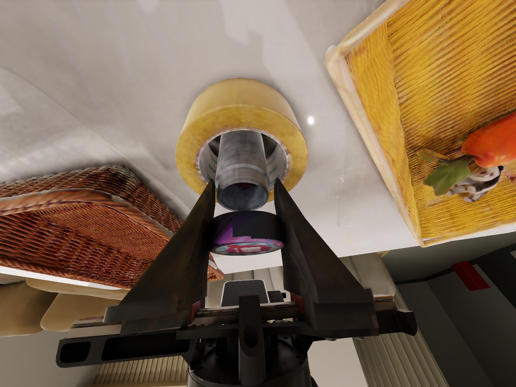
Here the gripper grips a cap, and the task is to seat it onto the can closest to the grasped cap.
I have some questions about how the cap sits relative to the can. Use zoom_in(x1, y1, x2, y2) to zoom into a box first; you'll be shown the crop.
zoom_in(180, 150, 310, 280)
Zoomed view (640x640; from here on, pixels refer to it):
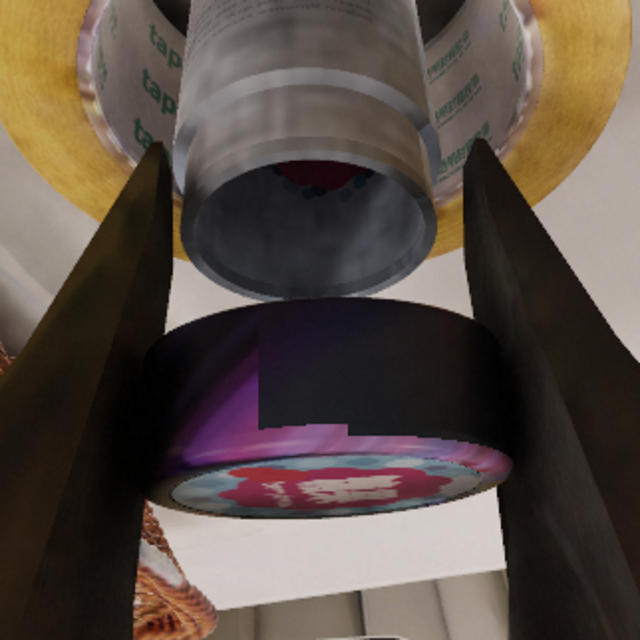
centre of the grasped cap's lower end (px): (325, 364)
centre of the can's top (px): (310, 237)
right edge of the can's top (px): (438, 233)
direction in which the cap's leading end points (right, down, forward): [-0.06, -0.87, 0.48]
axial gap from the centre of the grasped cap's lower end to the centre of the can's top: 21.7 mm
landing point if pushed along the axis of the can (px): (320, 241)
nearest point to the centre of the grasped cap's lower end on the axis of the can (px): (313, 360)
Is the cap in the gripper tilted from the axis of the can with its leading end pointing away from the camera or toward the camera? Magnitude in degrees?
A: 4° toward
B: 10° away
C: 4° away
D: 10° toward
D
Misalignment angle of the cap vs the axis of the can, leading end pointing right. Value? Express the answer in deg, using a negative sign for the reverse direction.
0
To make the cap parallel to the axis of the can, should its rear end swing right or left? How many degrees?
0°
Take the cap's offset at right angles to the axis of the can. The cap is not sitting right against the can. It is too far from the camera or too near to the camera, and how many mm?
Too far from the camera, by 1.3 mm.
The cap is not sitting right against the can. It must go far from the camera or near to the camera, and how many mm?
Near to the camera, by 1.3 mm.
